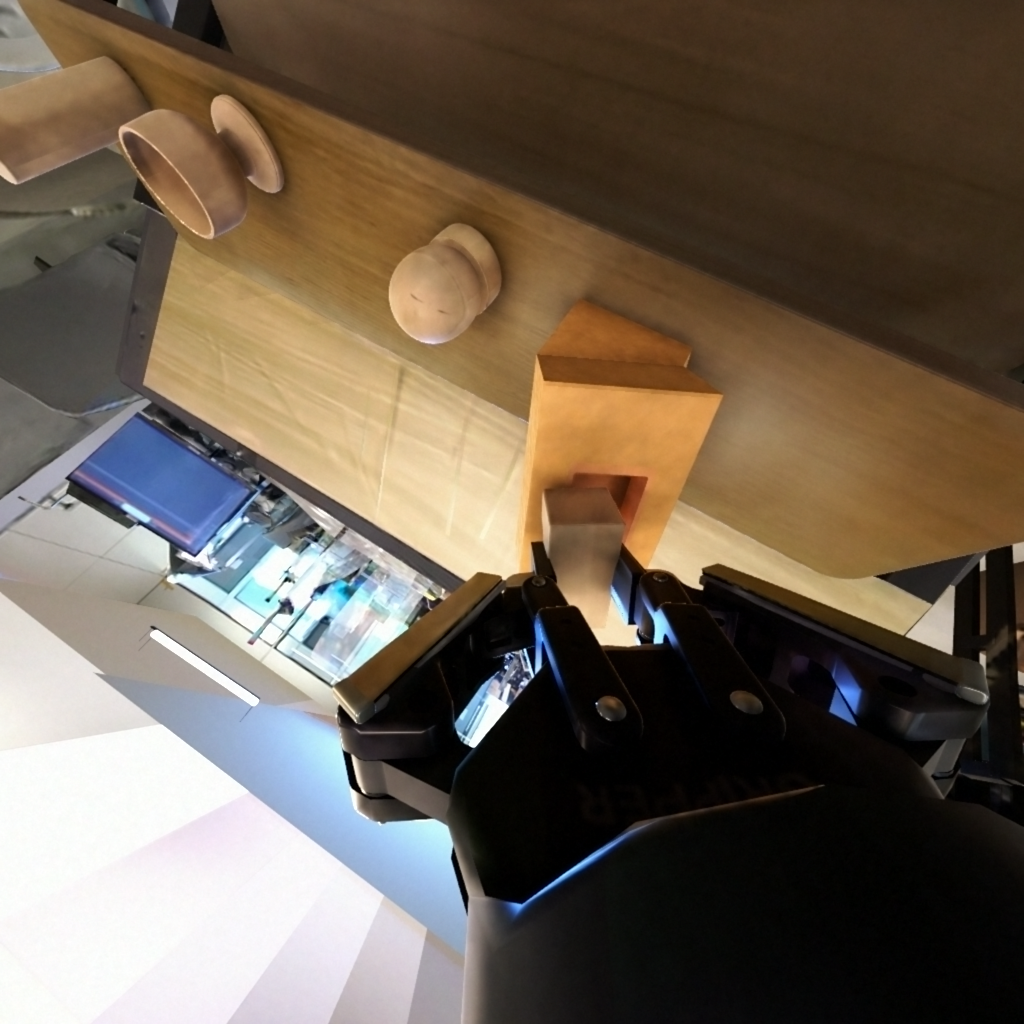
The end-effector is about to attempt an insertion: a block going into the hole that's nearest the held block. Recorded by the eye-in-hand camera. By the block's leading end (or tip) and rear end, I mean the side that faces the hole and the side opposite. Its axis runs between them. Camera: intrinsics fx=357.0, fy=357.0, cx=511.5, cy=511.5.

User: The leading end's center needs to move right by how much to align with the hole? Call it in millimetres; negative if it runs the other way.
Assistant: 14
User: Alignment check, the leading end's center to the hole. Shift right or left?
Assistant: right
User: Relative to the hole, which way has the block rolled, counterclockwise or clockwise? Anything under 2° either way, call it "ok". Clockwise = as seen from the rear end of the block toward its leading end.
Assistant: counterclockwise
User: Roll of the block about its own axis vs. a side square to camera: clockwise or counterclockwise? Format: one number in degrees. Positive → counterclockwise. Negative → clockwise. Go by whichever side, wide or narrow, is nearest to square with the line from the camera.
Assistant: -16
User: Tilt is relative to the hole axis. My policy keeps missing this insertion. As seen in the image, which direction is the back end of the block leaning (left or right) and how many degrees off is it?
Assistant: Right, 2 degrees
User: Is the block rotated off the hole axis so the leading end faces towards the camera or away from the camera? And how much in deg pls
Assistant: away, 4°
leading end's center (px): (569, 541)
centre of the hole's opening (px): (595, 530)
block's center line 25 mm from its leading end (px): (579, 576)
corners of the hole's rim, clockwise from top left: (574, 472), (649, 476), (612, 577), (552, 574)
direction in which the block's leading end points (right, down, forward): [-0.03, -0.54, 0.84]
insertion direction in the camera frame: [-0.01, -0.61, 0.79]
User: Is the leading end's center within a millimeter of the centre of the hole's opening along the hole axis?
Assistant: no
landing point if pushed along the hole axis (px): (568, 534)
